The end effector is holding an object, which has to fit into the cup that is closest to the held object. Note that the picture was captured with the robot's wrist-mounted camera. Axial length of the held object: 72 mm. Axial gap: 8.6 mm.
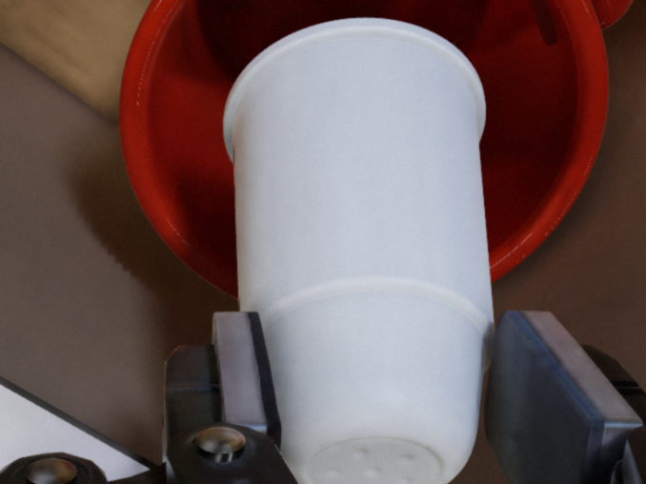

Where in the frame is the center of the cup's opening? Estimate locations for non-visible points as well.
(357, 131)
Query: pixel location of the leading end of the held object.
(351, 116)
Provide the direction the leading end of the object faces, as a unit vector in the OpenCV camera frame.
[0.05, -0.83, 0.56]
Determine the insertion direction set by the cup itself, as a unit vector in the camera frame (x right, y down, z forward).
[0.08, -0.61, 0.79]
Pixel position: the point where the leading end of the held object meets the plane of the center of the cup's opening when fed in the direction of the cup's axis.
(349, 95)
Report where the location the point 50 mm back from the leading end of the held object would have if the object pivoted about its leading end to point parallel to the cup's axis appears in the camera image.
(368, 269)
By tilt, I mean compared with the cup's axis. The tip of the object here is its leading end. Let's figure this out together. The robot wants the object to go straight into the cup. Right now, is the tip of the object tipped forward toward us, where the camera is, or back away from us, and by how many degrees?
Forward toward us, 18 degrees.
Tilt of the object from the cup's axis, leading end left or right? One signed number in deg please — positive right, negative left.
2
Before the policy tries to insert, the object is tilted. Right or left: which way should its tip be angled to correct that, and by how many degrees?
Left, 2 degrees
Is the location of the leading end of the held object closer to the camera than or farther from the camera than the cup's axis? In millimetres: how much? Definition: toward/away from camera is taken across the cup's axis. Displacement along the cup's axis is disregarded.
Closer, 8 mm
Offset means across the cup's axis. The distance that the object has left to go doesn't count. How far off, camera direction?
8 mm too close to the camera.
